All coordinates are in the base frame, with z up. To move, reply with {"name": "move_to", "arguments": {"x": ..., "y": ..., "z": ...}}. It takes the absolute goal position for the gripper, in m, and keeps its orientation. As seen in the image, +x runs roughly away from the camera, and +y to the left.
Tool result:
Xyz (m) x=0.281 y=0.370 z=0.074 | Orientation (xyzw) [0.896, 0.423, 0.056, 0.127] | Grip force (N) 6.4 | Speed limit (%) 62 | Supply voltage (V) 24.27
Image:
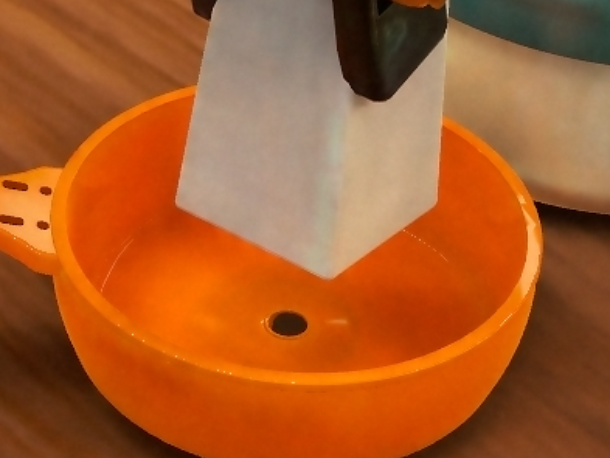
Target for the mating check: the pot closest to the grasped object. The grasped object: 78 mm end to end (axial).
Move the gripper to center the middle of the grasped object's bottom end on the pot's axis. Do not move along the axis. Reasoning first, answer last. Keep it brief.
Now at x=0.281 y=0.370 z=0.074
Move by x=0.002 y=0.001 z=0.000
x: 0.281 + 0.002 = 0.283
y: 0.370 + 0.001 = 0.371
z: 0.074 + 0.000 = 0.074
Final answer: {"name": "move_to", "arguments": {"x": 0.283, "y": 0.371, "z": 0.074}}

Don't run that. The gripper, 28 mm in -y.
{"name": "move_to", "arguments": {"x": 0.281, "y": 0.342, "z": 0.074}}
